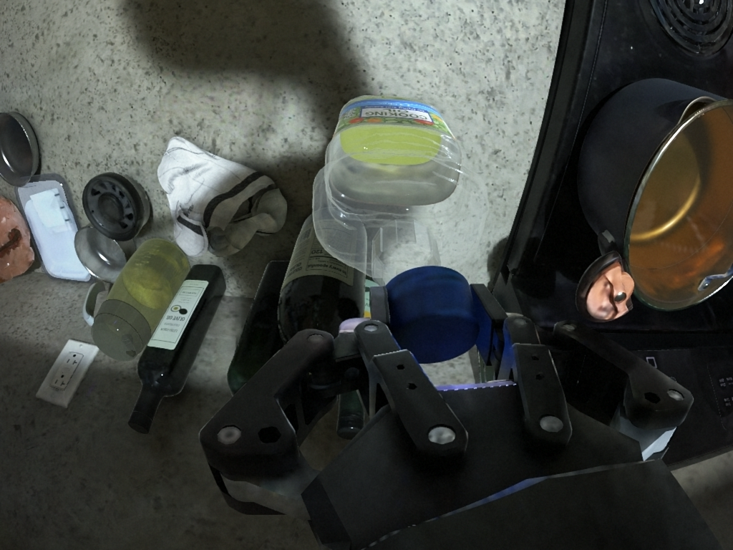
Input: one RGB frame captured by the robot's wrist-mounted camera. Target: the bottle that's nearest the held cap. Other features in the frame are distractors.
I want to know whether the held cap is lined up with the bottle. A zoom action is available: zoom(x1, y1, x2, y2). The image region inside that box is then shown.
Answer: zoom(310, 200, 510, 400)
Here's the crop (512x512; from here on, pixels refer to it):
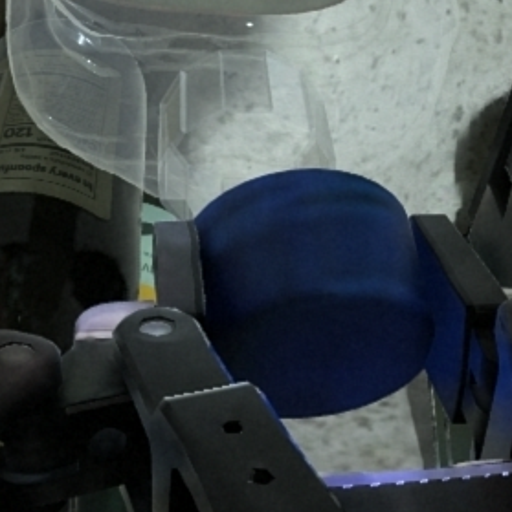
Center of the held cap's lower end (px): [296, 241]
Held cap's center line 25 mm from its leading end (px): [313, 358]
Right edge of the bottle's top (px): [338, 171]
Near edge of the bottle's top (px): [237, 105]
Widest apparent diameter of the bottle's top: 178 px
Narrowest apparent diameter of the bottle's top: 141 px
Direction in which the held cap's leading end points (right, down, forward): [-0.02, -0.76, 0.65]
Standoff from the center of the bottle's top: 20 mm
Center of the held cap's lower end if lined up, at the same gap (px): [252, 247]
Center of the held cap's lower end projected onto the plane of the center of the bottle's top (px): [287, 175]
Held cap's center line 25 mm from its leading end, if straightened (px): [309, 341]
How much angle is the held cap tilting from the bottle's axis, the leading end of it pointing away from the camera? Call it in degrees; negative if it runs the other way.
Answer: -11
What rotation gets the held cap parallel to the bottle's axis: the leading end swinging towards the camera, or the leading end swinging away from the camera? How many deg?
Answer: Away, 11°
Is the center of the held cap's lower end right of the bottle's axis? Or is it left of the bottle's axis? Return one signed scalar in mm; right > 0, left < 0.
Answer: 8
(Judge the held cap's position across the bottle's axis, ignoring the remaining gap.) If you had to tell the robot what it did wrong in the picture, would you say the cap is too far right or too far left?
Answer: I'd say it's too far right.
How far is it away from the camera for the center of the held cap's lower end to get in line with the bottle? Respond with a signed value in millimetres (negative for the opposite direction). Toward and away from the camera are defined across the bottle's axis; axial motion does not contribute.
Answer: 0
